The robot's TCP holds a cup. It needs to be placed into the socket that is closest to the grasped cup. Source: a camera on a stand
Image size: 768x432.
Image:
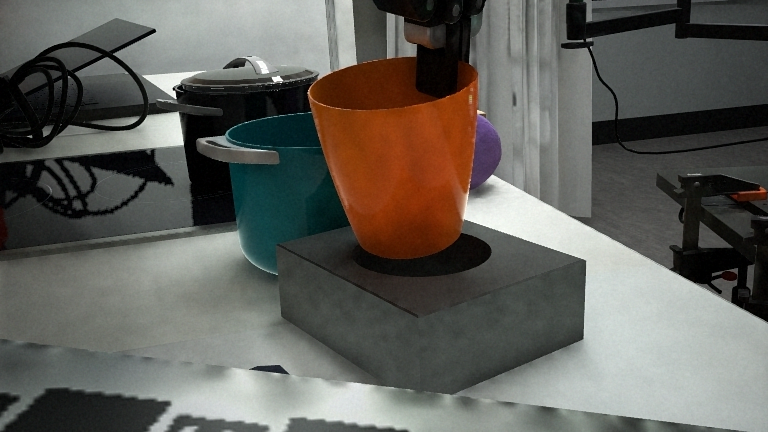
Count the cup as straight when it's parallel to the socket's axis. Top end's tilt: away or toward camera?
toward

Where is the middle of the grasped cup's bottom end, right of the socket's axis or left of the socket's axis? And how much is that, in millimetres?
5.4 mm left

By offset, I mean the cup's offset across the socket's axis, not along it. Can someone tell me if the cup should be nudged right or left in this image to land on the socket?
It should be nudged right.
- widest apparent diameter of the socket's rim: 140 px
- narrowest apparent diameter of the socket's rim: 47 px
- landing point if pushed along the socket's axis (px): [409, 242]
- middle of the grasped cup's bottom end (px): [409, 234]
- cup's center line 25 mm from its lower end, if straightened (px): [408, 185]
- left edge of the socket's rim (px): [351, 253]

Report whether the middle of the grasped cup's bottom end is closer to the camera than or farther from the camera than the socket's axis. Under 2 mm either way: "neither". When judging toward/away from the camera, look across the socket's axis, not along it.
farther

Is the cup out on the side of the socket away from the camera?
Yes

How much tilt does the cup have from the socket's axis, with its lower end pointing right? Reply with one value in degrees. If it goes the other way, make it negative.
4.3
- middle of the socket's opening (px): [421, 251]
